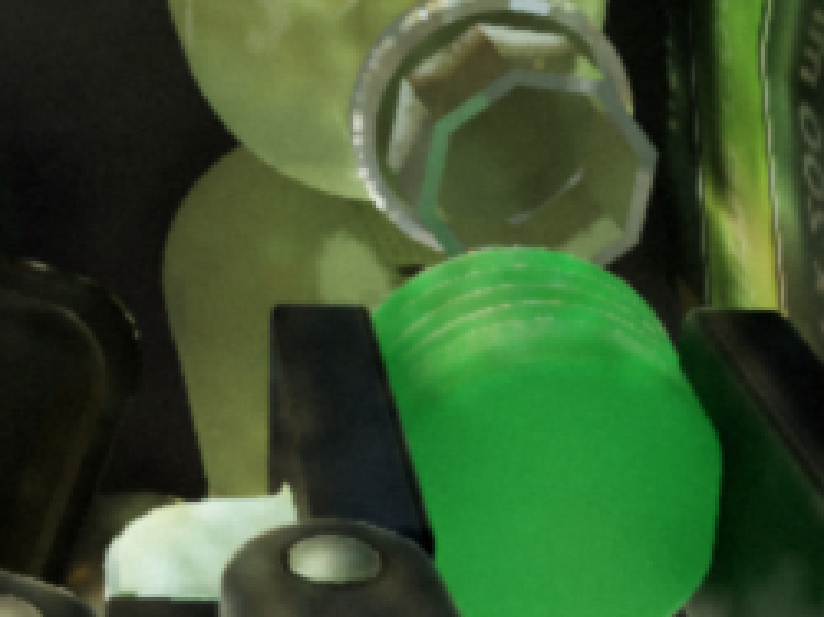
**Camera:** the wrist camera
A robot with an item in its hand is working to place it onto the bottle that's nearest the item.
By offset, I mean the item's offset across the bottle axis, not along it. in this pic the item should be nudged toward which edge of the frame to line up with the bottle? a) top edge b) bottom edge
a
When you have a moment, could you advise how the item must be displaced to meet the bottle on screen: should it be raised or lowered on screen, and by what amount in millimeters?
Raised, 9.8 mm
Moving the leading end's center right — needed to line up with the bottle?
yes
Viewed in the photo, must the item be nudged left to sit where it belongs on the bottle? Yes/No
No
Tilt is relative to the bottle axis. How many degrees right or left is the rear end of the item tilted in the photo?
3° left.
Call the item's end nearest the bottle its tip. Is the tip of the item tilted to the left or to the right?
The tip is tilted to the right.
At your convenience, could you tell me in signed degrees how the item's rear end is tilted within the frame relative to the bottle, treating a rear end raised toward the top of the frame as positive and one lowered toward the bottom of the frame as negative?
-3°
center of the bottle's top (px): (538, 184)
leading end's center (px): (502, 395)
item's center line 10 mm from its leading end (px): (526, 459)
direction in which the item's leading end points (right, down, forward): [-0.02, -0.30, 0.95]
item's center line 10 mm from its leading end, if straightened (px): (534, 452)
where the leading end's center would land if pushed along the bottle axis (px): (448, 297)
